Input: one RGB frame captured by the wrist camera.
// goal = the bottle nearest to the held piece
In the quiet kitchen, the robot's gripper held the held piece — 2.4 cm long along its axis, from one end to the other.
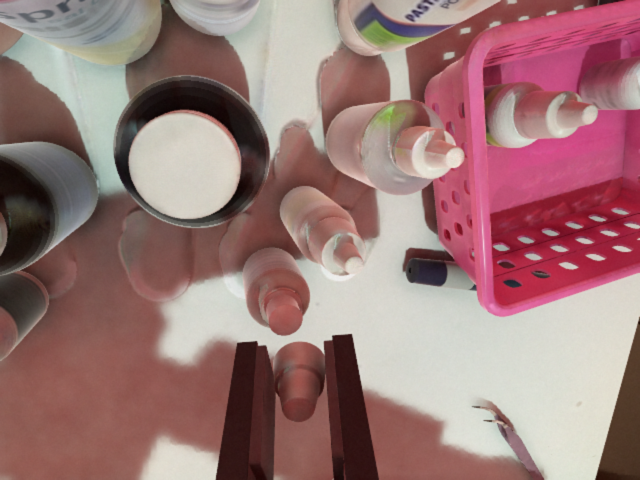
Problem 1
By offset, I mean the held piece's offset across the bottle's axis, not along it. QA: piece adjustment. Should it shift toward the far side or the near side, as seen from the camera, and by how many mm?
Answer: Near side, 7.1 mm
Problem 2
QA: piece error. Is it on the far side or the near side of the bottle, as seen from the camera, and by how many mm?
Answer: Far side, 7.1 mm
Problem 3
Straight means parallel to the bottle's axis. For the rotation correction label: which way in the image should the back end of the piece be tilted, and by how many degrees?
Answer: Right, 12°
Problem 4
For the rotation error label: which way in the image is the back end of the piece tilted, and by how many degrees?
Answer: Left, 12°
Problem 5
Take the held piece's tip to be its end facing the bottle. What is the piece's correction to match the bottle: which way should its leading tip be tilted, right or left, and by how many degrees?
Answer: Left, 12 degrees
